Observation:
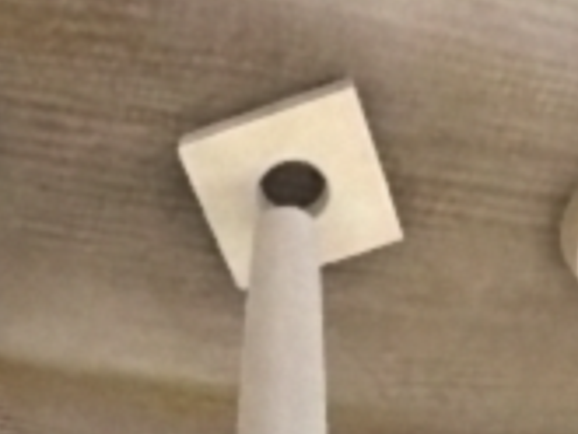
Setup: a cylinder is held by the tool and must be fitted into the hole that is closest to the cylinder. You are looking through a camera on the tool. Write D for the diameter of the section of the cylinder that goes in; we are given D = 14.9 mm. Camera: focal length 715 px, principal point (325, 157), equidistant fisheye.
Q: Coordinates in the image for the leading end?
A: (285, 232)

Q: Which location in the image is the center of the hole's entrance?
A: (293, 193)

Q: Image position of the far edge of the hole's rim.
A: (294, 225)

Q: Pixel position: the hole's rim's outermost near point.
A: (292, 160)

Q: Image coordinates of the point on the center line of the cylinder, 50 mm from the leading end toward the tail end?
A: (286, 404)

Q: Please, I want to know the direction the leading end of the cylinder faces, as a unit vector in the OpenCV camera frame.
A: [-0.05, -0.51, 0.86]

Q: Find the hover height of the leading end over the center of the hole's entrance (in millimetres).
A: 17.5 mm

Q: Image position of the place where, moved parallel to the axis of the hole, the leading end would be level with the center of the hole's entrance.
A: (285, 200)

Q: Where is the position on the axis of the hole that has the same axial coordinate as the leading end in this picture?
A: (294, 224)

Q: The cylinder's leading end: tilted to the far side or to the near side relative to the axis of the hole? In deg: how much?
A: near side, 9.4°

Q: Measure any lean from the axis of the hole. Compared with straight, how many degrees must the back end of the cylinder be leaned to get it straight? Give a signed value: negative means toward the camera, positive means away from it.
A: -9.4°

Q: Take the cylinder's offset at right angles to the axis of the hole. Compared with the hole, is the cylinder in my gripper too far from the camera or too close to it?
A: It's too far from the camera.

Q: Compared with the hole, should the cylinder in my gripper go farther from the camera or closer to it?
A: It should go closer to the camera.

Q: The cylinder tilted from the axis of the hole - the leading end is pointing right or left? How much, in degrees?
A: right, 0.6°

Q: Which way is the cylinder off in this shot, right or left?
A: It's off to the left.

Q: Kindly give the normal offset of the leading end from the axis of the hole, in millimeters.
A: 2.9 mm

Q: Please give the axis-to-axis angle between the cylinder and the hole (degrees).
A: 9.5°
